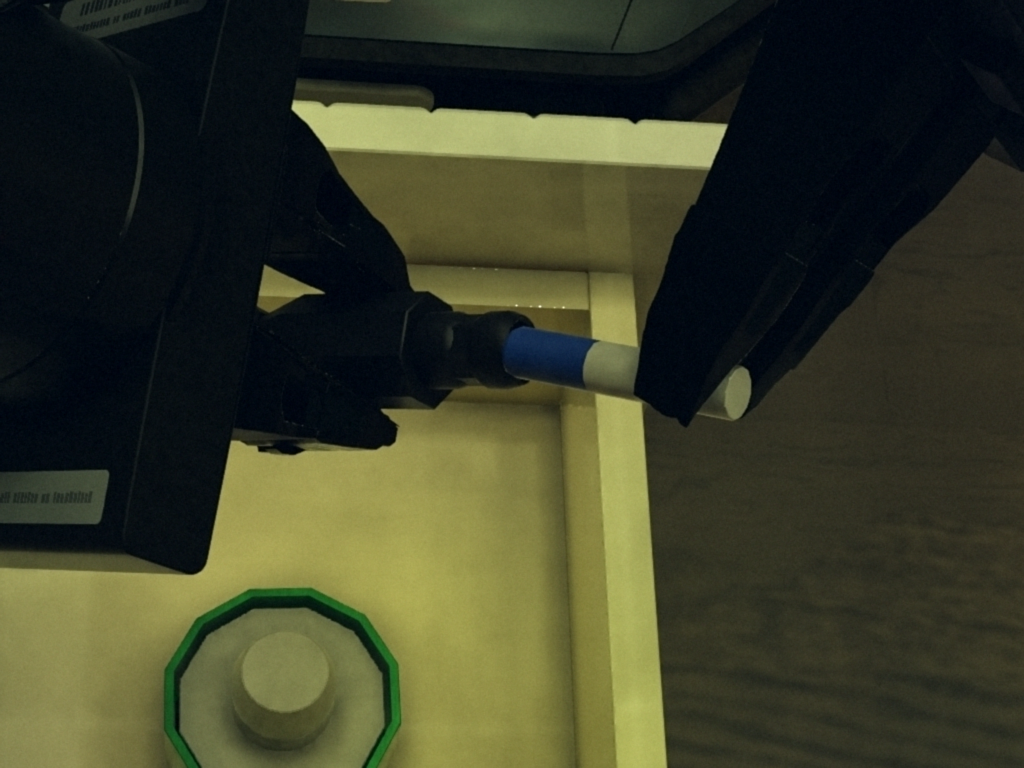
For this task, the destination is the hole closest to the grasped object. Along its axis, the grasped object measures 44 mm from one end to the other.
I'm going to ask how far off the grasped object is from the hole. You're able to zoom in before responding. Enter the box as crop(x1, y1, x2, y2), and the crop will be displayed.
crop(420, 190, 690, 460)
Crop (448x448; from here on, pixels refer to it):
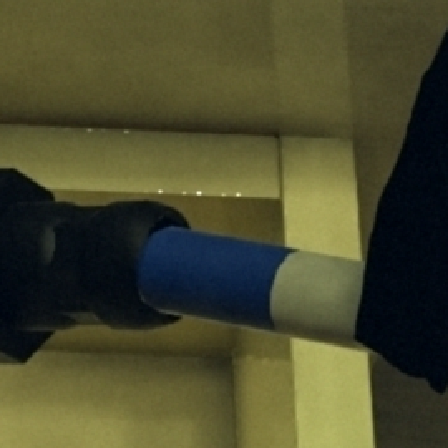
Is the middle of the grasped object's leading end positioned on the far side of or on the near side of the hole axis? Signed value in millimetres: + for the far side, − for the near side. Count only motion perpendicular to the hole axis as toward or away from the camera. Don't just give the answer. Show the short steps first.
Leading end at (156, 267), hole at (170, 266)
Gap along the axis ≈ 2.4 mm
Pushed straight in, it lands at (136, 267)
Its miss has a component of 33.8 px to the near side
Scale that way ≈ 4.69 px/mm
Offset = 33.8 / 4.69 = 7.2 mm
Answer: -7.2
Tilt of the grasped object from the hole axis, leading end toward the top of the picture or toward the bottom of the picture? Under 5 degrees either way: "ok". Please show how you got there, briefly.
Leading end at (156, 267)
20 mm back along its center line: (319, 298)
If it were straight, that would be at (327, 266)
The difference has a component of 31.6 px toward the bottom of the picture
At about 9.88 px/mm, that's 31.6 / 9.88 = 3.2 mm
Its tail end leans asin(3.2 / 20) = 9° that way, so its leading end points toward the top of the picture
Answer: Up
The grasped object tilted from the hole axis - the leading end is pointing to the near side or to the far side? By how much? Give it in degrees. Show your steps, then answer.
If it were straight, the grasped object would be seen about 60° from end-on
It's seen about 57° from end-on
Its tail end leans 60 - 57 = 3° to the near side, so its leading end points to the far side
Answer: Far side, 3 degrees
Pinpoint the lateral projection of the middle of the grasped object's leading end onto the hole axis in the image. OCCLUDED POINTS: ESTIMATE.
(189, 265)
